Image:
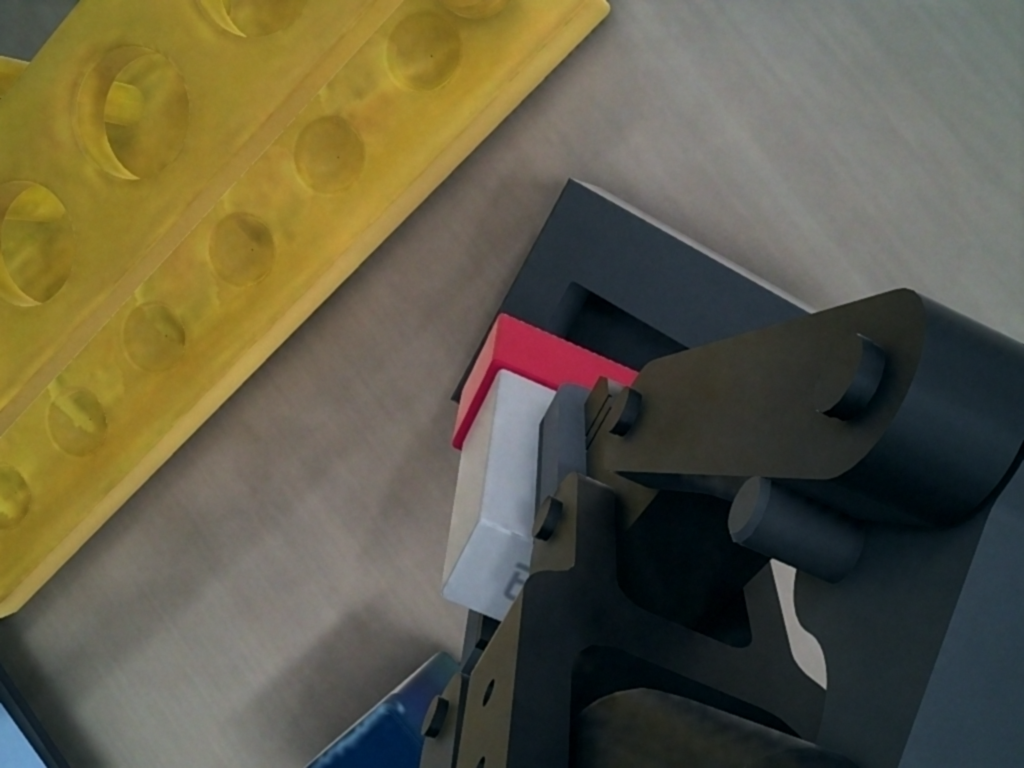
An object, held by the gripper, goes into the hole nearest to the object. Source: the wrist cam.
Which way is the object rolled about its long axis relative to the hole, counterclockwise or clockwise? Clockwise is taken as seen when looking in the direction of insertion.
counterclockwise
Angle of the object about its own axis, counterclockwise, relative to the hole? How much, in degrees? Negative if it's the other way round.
2
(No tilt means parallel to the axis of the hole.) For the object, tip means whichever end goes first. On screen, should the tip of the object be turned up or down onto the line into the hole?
down
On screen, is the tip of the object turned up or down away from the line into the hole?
up
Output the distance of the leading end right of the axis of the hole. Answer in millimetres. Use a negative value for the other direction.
-5
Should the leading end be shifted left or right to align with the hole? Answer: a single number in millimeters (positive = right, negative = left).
5
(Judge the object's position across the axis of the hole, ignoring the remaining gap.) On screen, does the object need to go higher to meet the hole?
Yes
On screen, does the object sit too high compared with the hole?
No
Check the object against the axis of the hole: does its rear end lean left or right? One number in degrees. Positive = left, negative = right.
-13
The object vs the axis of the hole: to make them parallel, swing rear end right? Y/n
no
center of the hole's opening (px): (632, 371)
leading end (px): (576, 394)
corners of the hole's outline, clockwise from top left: (571, 279), (745, 380), (694, 464), (526, 362)
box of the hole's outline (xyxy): [526, 279, 745, 464]
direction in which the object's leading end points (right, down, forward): [0.04, -0.41, 0.91]
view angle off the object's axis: 25 deg
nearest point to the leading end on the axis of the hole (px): (605, 385)
